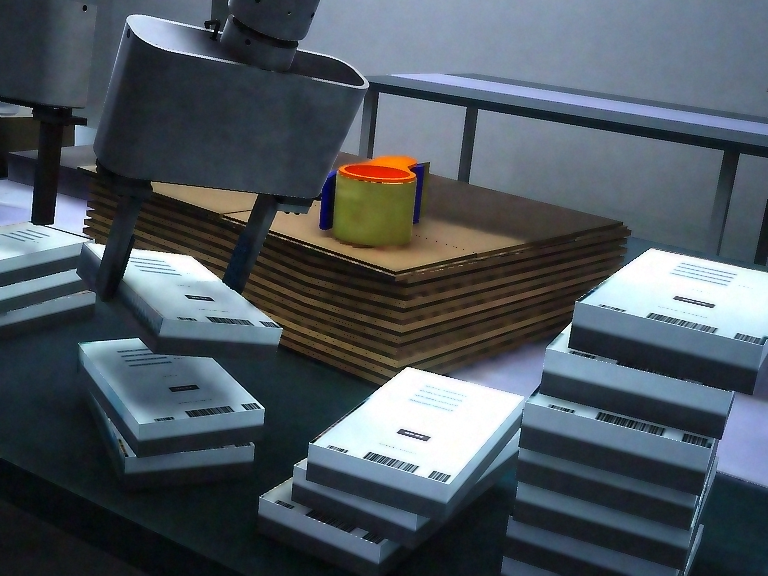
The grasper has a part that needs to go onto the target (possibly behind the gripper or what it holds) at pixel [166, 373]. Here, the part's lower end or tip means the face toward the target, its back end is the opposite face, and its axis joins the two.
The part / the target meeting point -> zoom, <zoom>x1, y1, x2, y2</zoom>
<zoom>40, 180, 350, 490</zoom>
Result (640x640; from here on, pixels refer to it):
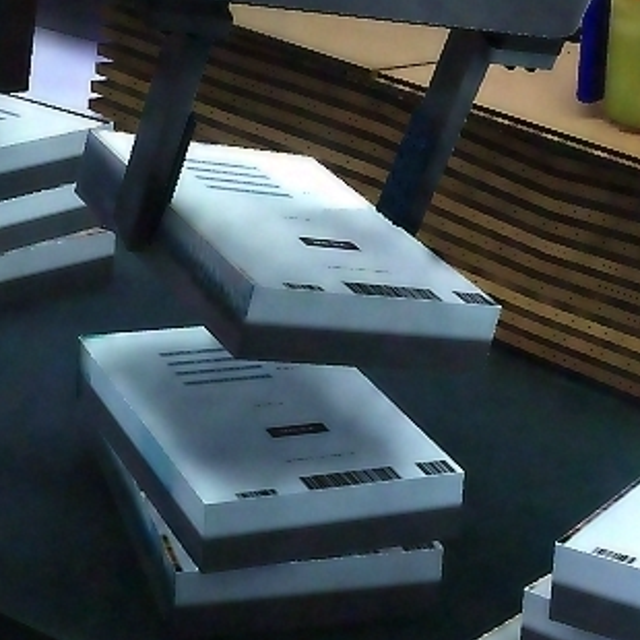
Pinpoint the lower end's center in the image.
[269, 279]
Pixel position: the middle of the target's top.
[260, 399]
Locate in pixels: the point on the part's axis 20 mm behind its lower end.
[283, 224]
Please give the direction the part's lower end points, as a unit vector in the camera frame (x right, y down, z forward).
[-0.28, 0.93, 0.22]
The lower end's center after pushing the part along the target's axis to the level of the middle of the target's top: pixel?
[263, 403]
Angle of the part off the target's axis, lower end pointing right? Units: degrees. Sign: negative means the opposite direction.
-10.9
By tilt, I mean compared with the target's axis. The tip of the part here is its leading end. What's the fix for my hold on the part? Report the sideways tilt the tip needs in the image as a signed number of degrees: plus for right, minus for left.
10.9°
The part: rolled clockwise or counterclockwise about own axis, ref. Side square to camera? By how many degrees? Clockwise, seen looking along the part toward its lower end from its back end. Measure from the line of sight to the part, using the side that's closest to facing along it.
Counterclockwise, 27.3°
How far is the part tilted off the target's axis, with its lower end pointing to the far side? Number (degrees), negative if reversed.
-1.3
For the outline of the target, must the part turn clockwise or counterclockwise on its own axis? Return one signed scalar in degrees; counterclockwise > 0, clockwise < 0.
-4.0
